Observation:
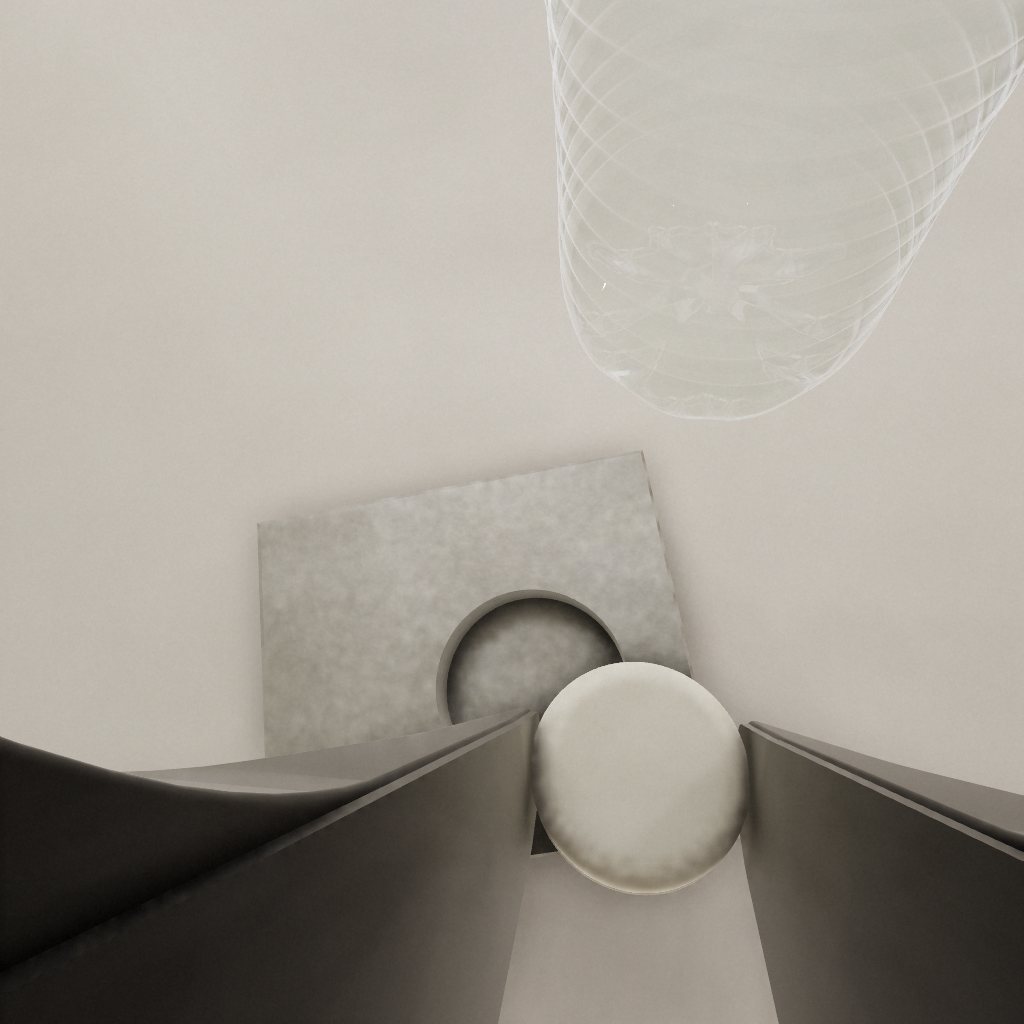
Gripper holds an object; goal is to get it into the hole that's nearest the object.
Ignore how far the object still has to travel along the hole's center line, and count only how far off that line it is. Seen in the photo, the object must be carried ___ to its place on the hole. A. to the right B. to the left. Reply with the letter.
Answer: B
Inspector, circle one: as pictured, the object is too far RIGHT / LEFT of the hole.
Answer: Right
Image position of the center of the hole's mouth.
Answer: [530, 685]
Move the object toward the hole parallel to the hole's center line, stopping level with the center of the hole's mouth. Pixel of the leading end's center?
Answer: [634, 775]
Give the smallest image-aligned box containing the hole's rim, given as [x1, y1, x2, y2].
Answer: [435, 590, 628, 789]
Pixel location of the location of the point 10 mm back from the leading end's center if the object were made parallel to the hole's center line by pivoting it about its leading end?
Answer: [638, 784]
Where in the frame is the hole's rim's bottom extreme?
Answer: [531, 789]
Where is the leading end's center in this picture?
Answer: [635, 778]
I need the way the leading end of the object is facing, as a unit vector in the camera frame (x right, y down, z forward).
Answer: [0.13, 0.47, 0.87]
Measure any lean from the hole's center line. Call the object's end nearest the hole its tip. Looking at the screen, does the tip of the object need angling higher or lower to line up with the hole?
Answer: Higher
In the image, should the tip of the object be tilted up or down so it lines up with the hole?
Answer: up
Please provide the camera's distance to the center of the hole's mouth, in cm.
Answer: 11.3 cm
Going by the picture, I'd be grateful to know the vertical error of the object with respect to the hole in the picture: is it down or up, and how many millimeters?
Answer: Down, 13.2 mm
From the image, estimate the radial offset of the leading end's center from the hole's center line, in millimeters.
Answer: 20.4
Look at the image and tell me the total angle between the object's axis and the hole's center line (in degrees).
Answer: 11.2
